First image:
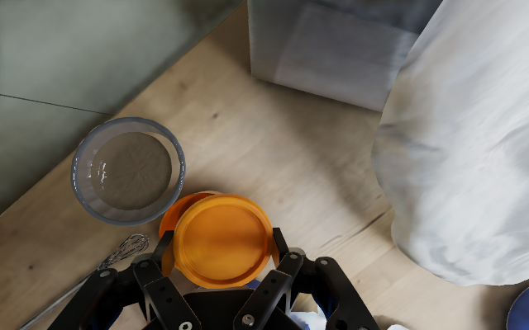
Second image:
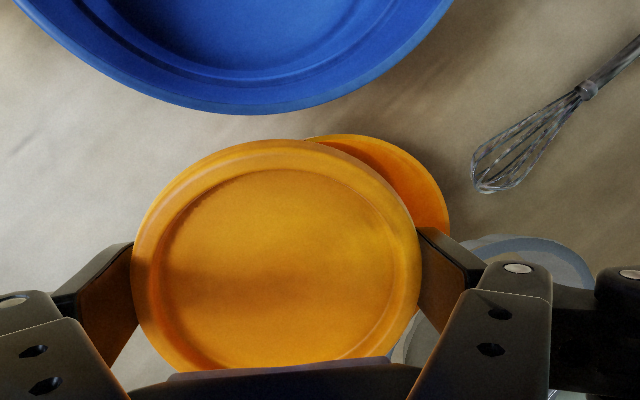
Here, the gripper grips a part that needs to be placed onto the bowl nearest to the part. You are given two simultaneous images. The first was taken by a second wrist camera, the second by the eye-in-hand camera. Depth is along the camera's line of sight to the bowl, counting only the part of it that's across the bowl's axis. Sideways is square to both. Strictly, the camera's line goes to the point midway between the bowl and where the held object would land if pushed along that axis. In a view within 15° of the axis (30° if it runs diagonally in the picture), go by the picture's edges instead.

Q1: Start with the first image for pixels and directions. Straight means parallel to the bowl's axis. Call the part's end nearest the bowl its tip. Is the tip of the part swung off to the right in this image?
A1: No.

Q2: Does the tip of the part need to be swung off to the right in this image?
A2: Yes.

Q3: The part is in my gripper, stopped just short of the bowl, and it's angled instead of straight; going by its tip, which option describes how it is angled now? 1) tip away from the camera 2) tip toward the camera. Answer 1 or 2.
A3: 1

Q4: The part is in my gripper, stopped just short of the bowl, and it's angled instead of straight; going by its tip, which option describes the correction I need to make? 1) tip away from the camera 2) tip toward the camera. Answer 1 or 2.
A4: 2

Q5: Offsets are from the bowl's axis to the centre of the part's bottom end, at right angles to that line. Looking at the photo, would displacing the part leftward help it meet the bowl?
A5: Yes
